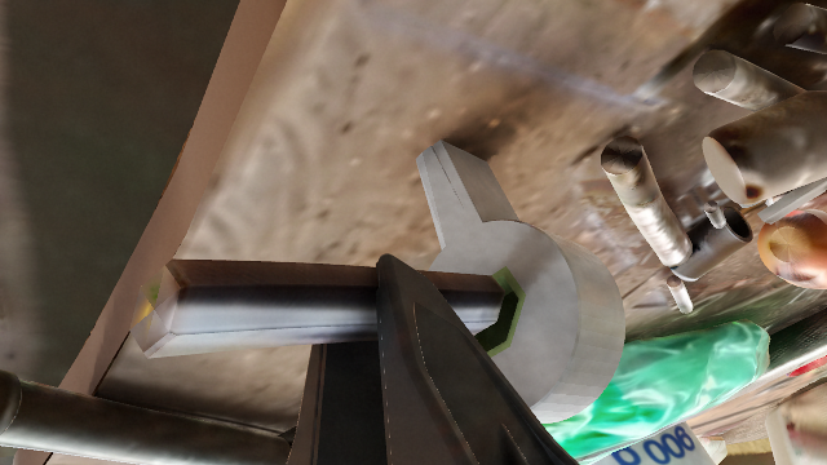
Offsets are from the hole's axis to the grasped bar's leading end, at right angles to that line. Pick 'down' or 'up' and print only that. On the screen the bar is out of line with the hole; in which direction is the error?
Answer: up
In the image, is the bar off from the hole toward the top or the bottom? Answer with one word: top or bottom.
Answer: top
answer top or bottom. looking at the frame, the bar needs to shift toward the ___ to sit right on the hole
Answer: bottom
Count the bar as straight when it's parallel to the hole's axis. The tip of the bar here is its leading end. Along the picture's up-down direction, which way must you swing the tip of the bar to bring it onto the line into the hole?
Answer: Downward
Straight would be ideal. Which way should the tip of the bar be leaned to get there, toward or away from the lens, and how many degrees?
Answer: Toward the lens, 6°
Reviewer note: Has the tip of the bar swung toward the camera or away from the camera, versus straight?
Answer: The tip has swung 6° away from the camera.
